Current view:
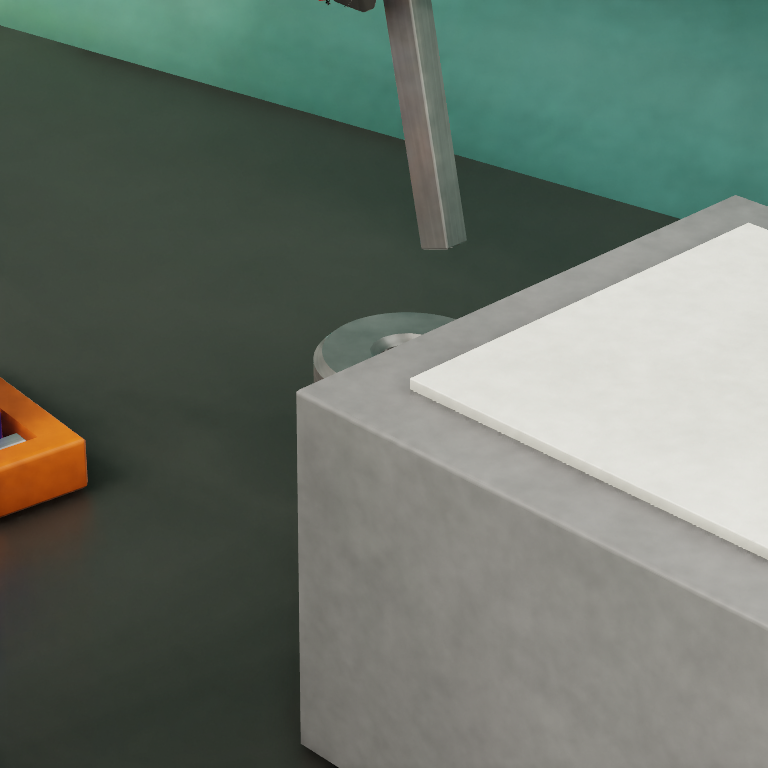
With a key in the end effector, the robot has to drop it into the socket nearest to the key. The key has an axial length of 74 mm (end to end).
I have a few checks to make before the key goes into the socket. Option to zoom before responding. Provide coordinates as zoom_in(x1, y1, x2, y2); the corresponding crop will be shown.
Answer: zoom_in(280, 80, 670, 470)
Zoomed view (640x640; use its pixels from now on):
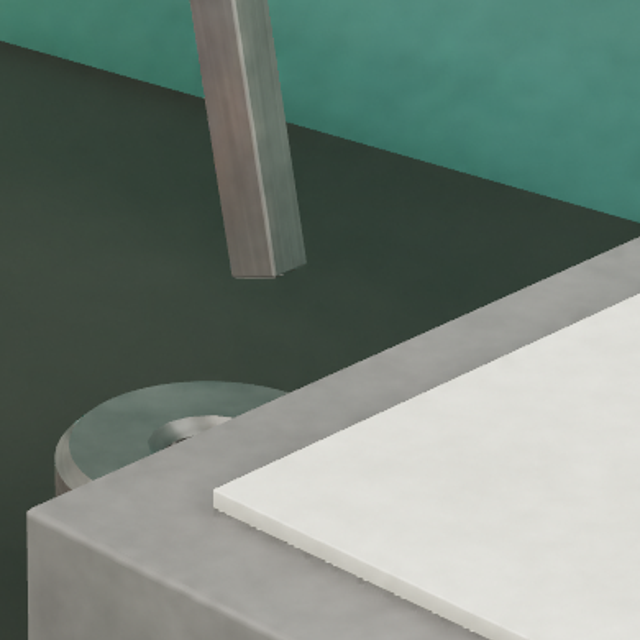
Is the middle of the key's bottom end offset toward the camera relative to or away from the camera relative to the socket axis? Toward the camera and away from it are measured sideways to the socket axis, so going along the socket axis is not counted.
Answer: away
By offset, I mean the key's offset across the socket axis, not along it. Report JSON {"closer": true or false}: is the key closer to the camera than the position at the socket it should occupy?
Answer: {"closer": false}
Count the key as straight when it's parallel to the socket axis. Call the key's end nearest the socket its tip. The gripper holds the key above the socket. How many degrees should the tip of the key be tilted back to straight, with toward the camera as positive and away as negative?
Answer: -13°
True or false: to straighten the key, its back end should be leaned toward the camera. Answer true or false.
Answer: true
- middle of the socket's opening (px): (210, 443)
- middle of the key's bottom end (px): (269, 272)
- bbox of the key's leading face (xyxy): [229, 264, 309, 279]
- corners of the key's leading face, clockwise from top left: (229, 279), (263, 264), (309, 265), (275, 279)
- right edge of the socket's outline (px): (269, 444)
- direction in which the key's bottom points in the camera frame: [0.15, 0.96, 0.25]
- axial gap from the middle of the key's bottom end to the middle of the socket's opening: 26 mm
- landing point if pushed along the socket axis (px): (266, 439)
